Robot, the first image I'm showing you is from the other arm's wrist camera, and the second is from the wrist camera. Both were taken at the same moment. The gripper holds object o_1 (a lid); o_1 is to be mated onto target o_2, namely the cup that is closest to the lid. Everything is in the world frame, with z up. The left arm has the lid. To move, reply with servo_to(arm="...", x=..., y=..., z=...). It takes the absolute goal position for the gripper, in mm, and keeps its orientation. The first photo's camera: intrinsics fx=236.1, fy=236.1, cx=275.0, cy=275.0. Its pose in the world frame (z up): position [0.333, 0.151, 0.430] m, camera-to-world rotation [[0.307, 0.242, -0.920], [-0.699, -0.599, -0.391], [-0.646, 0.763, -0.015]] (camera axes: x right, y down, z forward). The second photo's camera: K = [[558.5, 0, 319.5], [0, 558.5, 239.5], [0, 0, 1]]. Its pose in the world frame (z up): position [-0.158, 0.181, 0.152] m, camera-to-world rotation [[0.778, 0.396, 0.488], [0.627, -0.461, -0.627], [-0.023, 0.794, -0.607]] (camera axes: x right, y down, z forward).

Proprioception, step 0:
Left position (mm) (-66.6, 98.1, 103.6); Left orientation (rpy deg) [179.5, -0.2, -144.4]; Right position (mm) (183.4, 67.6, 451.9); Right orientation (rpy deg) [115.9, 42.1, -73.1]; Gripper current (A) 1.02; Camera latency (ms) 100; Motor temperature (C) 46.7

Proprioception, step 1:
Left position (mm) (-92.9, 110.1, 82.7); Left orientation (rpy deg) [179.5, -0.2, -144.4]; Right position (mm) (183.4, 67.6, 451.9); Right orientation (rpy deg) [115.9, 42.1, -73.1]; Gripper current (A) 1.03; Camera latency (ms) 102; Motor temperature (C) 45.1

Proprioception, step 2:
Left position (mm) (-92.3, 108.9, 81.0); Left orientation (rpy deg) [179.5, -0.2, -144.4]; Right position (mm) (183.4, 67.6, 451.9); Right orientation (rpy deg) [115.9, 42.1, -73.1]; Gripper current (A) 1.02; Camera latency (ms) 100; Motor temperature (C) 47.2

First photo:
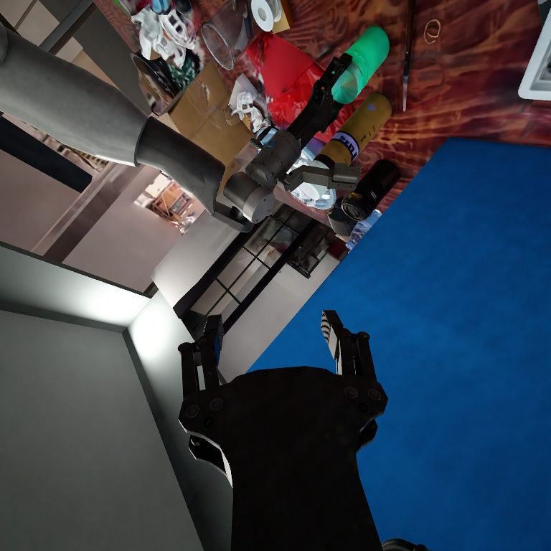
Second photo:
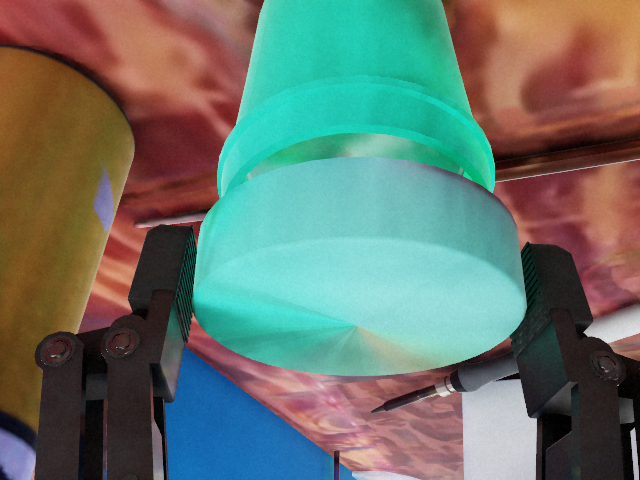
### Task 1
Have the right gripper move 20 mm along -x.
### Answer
servo_to(arm="right", x=163.4, y=67.6, z=451.9)

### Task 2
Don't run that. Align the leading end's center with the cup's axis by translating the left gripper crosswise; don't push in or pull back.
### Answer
servo_to(arm="left", x=-92.0, y=108.4, z=81.0)
